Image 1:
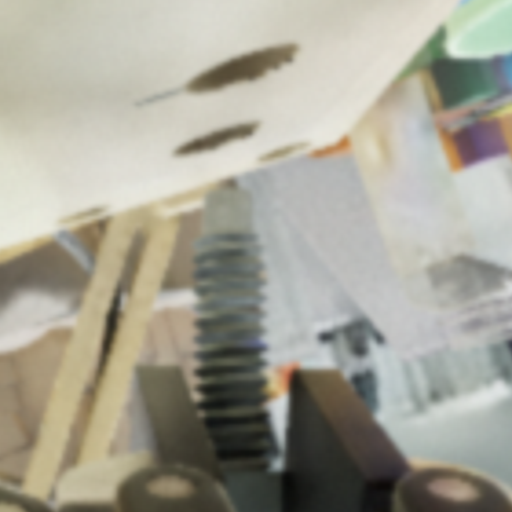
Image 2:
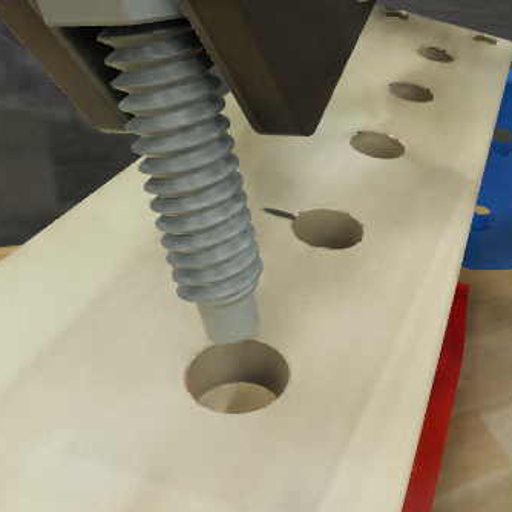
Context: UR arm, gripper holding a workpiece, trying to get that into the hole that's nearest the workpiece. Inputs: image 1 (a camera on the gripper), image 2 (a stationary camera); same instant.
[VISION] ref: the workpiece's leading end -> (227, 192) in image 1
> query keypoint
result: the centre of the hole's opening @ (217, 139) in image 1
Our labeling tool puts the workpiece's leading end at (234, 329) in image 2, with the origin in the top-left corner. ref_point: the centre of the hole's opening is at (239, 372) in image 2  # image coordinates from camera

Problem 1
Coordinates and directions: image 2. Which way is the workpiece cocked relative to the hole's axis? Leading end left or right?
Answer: right

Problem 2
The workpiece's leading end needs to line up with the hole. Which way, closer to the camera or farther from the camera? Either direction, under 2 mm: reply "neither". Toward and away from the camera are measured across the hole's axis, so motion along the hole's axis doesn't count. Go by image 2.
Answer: neither

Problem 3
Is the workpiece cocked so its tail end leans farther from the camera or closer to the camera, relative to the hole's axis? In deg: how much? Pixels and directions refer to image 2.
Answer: 11° farther

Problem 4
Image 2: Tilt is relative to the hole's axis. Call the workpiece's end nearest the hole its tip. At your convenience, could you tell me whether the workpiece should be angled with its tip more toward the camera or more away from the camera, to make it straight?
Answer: Away
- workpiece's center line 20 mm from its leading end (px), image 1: (230, 324)
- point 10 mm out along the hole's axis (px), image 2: (241, 322)
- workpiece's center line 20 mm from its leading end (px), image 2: (198, 196)
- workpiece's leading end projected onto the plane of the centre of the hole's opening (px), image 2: (233, 370)
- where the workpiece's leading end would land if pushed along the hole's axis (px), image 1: (211, 141)

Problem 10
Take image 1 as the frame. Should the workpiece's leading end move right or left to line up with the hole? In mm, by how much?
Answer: 0.9 mm right
